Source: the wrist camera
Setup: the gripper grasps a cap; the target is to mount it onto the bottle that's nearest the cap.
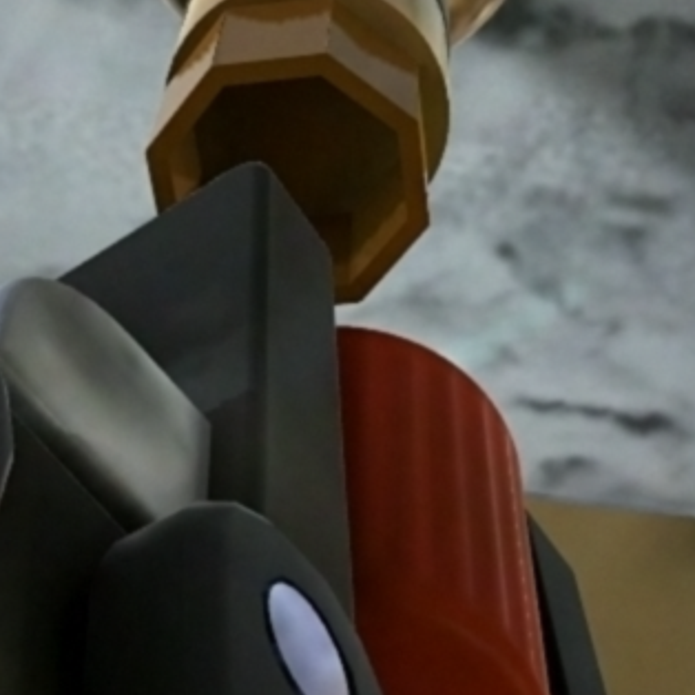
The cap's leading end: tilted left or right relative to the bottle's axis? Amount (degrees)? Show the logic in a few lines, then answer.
Leading end at (324, 505)
10 mm back along its center line: (333, 613)
If it were straight, that would be at (317, 617)
The difference has a component of 14.8 px right
At about 19.39 px/mm, that's 14.8 / 19.39 = 0.8 mm
Its rear end leans asin(0.8 / 10) = 5° that way, so its leading end points left
Answer: left, 5°

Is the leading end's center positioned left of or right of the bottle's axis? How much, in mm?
right, 3.8 mm

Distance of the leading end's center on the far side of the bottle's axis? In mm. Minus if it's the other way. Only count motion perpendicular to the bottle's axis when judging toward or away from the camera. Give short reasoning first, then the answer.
Leading end at (324, 505), bottle at (288, 190)
Gap along the axis ≈ 20.1 mm
Pushed straight on, it lands at (333, 334)
Its miss has a component of 139.5 px away from the camera
Scale that way ≈ 13.5 px/mm
Offset = 139.5 / 13.5 = 10.3 mm
Answer: 10.3

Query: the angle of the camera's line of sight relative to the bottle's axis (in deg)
24°

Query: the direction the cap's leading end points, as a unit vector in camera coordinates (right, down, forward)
[-0.05, -0.46, 0.89]

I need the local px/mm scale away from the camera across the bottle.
14.2

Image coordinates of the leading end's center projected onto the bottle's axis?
(269, 342)

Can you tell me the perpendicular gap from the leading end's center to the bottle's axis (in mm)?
11.0 mm
